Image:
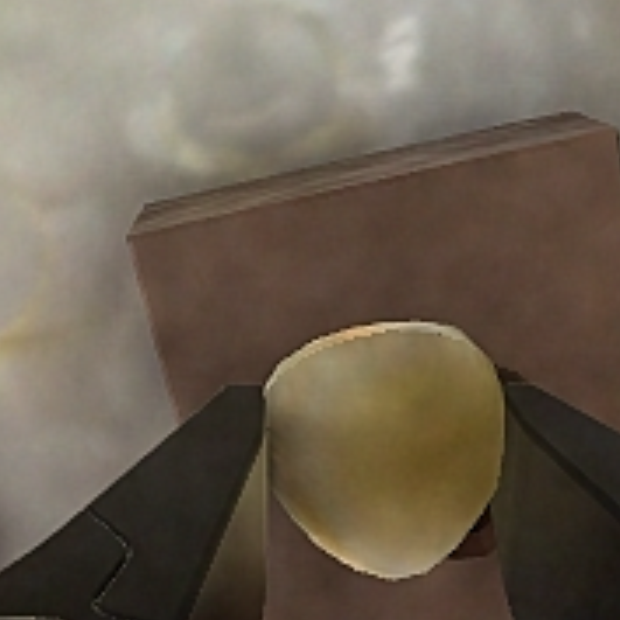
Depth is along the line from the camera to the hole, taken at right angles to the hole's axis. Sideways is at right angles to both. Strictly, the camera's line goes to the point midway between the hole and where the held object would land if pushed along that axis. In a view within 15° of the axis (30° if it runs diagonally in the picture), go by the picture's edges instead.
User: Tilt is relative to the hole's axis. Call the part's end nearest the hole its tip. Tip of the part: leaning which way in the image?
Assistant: Right

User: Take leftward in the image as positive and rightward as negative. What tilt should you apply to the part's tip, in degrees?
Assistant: 4°

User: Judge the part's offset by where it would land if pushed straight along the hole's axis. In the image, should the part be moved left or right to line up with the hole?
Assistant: Right

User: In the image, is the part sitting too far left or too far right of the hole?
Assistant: Left

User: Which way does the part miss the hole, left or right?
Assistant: left

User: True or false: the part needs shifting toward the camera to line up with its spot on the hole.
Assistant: False

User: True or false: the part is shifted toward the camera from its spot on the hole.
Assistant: True

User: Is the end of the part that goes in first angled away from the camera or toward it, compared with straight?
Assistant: toward
